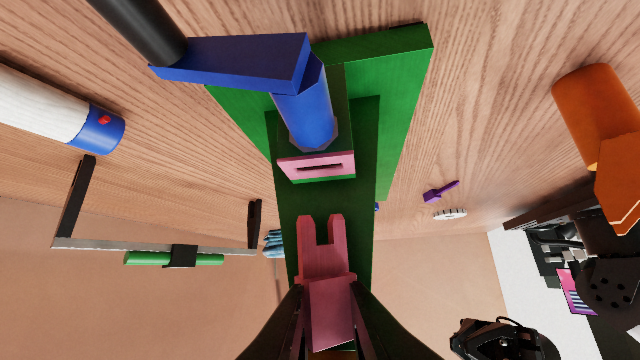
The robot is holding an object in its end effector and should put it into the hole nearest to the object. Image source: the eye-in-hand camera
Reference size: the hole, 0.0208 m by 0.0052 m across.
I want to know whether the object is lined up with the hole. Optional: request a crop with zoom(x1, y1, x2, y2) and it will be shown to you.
zoom(160, 80, 440, 360)
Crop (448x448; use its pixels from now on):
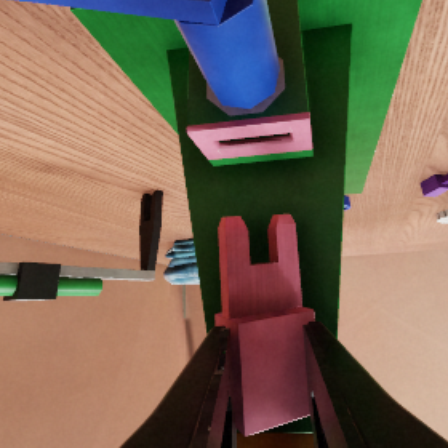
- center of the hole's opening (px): (253, 141)
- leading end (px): (257, 215)
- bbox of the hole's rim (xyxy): [214, 133, 292, 149]
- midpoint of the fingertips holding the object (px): (268, 345)
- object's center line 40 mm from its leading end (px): (268, 388)
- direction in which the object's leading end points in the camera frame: [-0.07, -0.98, 0.19]
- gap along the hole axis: 21 mm
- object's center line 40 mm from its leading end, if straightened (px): (265, 398)
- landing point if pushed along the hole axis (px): (254, 139)
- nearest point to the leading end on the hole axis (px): (256, 217)

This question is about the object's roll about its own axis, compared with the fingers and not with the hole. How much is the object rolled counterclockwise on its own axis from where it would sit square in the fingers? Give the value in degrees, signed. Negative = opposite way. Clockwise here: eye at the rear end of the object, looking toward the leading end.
-27.8

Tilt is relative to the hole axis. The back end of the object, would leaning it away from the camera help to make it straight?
No

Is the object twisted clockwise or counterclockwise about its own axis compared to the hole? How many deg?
clockwise, 36.4 deg

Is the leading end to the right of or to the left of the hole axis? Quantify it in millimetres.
0 mm

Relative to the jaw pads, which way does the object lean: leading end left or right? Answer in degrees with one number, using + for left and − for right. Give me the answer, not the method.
0.1
